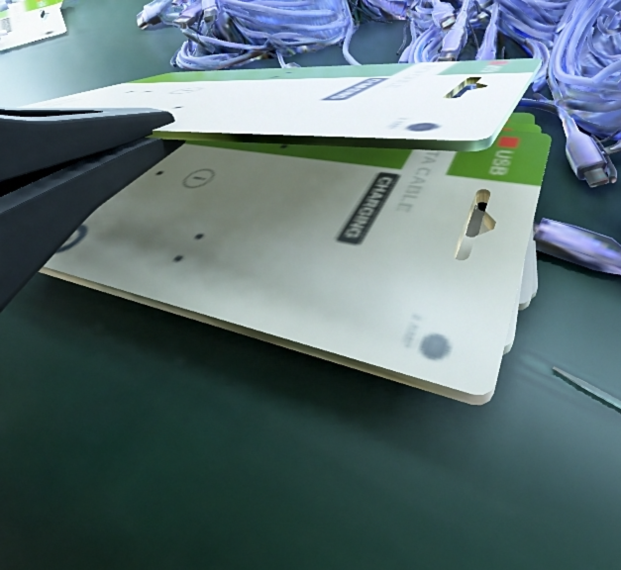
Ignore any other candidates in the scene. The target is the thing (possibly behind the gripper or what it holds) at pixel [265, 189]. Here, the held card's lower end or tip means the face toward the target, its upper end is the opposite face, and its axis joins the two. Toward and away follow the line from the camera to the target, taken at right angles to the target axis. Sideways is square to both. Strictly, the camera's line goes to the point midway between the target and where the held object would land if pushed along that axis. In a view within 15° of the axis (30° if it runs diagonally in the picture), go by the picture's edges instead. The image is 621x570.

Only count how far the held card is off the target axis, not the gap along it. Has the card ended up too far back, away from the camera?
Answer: Yes

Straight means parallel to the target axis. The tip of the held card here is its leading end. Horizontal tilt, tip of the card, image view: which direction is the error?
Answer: Left

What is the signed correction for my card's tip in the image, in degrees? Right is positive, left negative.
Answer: 7°

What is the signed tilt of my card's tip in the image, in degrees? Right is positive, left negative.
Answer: -7°

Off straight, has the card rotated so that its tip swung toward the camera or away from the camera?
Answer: Toward the camera

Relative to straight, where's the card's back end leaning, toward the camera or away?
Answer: It's leaning away from the camera.

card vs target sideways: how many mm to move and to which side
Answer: 8.3 mm, left
